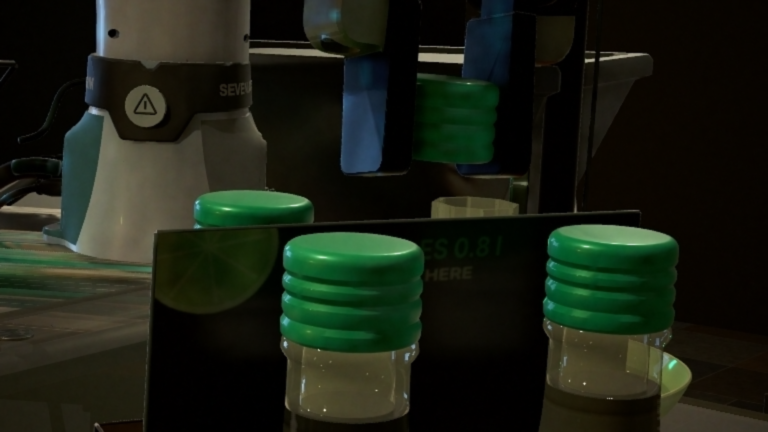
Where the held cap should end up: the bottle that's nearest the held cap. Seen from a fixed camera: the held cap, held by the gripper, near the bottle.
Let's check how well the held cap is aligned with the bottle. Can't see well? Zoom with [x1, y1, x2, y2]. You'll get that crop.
[290, 0, 610, 320]
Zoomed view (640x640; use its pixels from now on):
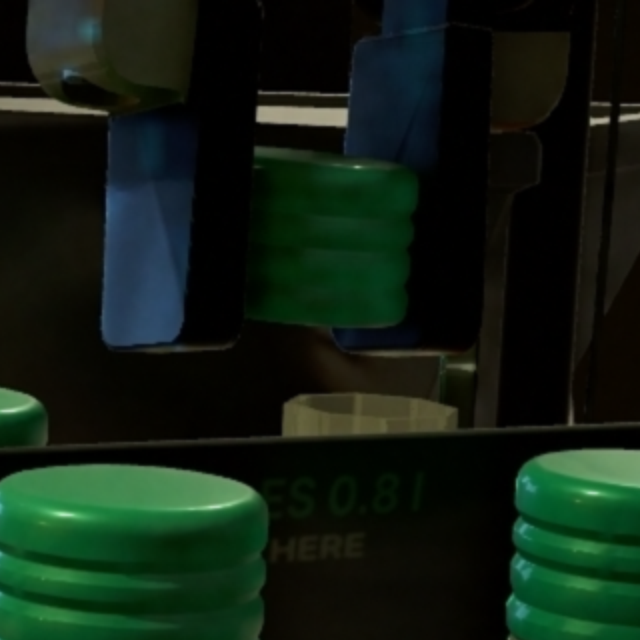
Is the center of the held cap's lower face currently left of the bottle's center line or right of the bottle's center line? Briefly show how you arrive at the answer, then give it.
Bottom at x=290, y=312, bottle at x=371, y=406
Gap along the axis ≈ 11.4 mm
Pushed straight on, it lands at x=285, y=412
Its miss has a component of 85.2 px left
Scale that way ≈ 8.76 px/mm
Offset = 85.2 / 8.76 = 9.7 mm
=> left
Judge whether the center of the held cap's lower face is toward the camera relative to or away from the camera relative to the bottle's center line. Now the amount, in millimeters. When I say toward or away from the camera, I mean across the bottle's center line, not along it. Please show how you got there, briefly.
Bottom at x=290, y=312, bottle at x=371, y=406
Gap along the axis ≈ 11.4 mm
Pushed straight on, it lands at x=285, y=412
Its miss has a component of 11.4 px toward the camera
Scale that way ≈ 1.28 px/mm
Offset = 11.4 / 1.28 = 8.9 mm
=> toward, 8.9 mm
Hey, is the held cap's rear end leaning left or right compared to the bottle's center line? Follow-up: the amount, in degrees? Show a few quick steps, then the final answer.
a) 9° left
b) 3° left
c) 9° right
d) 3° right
Bottom at x=290, y=312
10 mm back along its center line: x=299, y=223
If it were straight, that would be at x=295, y=223
The difference has a component of 4.2 px right
At about 8.95 px/mm, that's 4.2 / 8.95 = 0.5 mm
Its rear end leans asin(0.5 / 10) = 3° that way, so its bottom points left
=> d
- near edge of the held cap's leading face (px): x=288, y=324
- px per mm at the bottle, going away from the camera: 1.3
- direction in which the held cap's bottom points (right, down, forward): [-0.10, 0.98, 0.15]
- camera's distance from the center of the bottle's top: 34.5 cm
